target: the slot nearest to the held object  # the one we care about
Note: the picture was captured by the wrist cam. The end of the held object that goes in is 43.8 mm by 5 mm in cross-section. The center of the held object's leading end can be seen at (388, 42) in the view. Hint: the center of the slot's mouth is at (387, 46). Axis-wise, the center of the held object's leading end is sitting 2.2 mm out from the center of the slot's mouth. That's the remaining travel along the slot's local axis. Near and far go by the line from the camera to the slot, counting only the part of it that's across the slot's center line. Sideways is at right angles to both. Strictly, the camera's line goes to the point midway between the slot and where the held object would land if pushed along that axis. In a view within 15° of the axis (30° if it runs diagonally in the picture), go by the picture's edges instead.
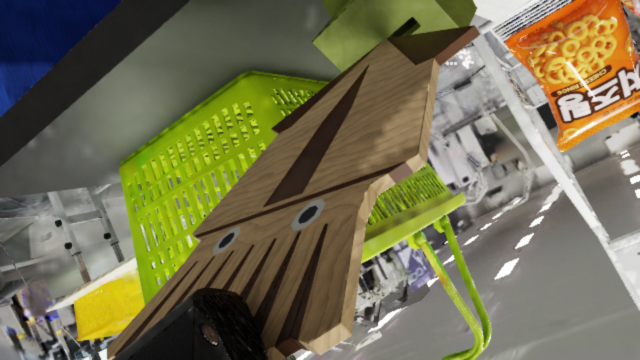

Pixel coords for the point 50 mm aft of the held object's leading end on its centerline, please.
(355, 94)
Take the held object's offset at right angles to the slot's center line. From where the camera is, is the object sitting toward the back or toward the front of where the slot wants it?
front
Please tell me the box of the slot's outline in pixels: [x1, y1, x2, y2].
[356, 16, 421, 72]
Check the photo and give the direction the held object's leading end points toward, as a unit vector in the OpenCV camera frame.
[0.39, -0.66, 0.64]
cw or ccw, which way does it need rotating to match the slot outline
ccw
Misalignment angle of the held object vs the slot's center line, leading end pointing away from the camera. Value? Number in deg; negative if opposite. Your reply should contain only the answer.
-2
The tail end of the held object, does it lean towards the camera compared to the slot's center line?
no
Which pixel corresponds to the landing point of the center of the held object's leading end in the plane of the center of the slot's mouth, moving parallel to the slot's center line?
(389, 40)
